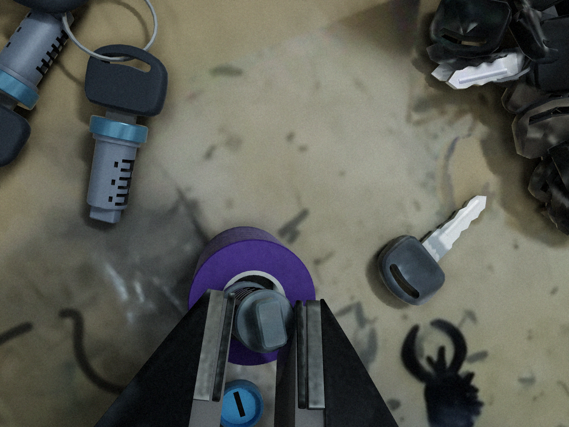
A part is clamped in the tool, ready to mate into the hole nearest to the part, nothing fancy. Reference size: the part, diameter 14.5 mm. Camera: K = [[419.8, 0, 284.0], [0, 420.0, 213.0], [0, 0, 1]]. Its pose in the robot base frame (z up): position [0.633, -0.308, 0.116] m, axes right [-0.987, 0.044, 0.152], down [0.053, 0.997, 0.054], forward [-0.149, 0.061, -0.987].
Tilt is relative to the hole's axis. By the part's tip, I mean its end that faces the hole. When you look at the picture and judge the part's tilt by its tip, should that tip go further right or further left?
The tip should go further right.
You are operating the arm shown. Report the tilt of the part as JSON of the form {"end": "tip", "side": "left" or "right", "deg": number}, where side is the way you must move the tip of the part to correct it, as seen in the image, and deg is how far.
{"end": "tip", "side": "right", "deg": 9}
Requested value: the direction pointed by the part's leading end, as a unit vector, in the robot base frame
[0.13, 0.18, -0.98]
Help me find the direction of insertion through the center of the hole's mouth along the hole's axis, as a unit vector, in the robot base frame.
[0.00, 0.00, -1.00]
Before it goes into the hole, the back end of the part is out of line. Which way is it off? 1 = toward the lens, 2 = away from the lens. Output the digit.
1
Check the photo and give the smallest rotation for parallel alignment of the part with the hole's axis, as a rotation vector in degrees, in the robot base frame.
[-10, 7, 0]
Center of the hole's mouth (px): (253, 303)
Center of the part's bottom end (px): (243, 310)
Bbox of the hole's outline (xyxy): [224, 274, 281, 331]
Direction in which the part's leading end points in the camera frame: [-0.26, 0.13, 0.96]
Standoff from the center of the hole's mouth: 4.0 mm
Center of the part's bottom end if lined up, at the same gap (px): (254, 307)
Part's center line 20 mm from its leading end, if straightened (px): (249, 336)
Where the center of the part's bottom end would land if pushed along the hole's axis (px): (242, 305)
